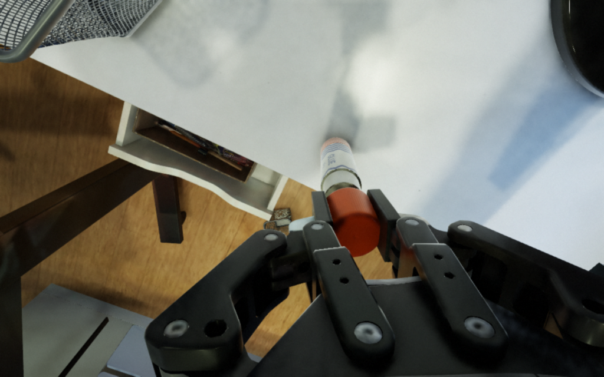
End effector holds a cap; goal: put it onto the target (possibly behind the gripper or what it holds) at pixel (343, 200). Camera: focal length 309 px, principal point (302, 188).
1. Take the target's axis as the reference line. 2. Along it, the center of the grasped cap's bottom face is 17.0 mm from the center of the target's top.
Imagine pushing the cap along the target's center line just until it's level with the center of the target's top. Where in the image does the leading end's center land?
(344, 195)

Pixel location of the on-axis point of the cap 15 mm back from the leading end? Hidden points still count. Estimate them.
(351, 225)

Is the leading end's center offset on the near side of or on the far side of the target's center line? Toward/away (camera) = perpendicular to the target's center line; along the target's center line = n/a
Near side

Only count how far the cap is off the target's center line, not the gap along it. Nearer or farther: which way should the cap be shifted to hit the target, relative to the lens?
Farther

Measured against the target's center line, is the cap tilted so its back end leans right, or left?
Right

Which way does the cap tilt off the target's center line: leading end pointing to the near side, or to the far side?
Near side

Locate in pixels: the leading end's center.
(346, 209)

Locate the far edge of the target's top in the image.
(345, 217)

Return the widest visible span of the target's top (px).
40

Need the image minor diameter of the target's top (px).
35

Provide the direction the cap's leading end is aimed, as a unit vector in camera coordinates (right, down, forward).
[-0.05, -0.48, 0.87]

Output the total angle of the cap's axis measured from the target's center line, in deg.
8
